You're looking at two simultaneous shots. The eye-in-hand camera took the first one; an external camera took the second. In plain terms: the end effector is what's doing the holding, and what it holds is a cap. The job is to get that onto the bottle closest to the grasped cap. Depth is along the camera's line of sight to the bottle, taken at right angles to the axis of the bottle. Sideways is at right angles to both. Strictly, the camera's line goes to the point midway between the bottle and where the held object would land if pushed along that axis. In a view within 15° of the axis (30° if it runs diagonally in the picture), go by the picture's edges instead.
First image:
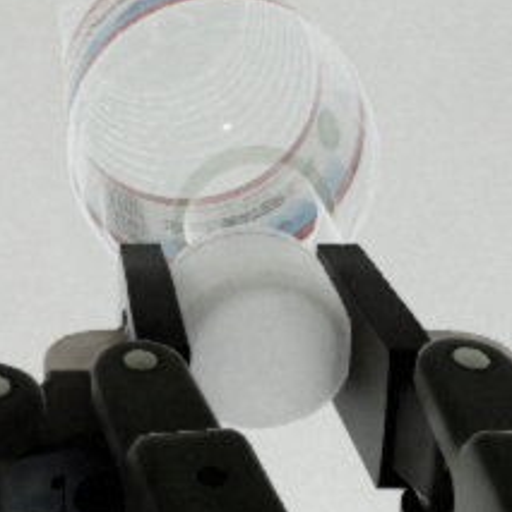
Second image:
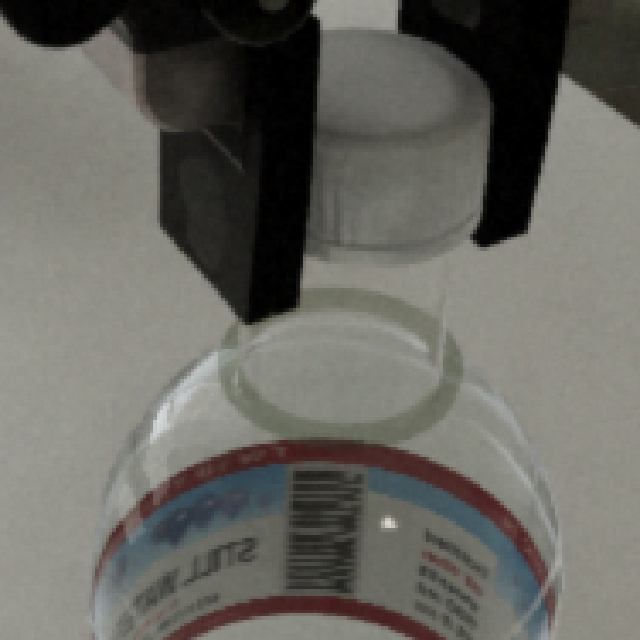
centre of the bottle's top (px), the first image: x=254, y=225
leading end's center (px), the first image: x=242, y=305
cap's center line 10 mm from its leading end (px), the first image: x=254, y=337
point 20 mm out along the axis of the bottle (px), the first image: x=279, y=282
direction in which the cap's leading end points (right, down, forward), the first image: [0.00, -0.29, 0.96]
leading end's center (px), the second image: x=361, y=193
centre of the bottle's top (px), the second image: x=340, y=357
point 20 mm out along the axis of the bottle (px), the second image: x=347, y=216
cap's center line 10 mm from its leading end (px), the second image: x=366, y=120
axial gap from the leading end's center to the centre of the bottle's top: 18.6 mm
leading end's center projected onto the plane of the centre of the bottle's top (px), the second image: x=355, y=322
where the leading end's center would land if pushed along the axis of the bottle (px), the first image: x=222, y=251

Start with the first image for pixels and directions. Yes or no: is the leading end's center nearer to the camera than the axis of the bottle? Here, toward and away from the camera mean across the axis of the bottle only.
no

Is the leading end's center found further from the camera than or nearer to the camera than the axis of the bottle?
further

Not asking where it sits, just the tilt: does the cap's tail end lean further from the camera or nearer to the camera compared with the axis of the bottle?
nearer

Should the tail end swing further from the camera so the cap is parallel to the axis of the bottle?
yes
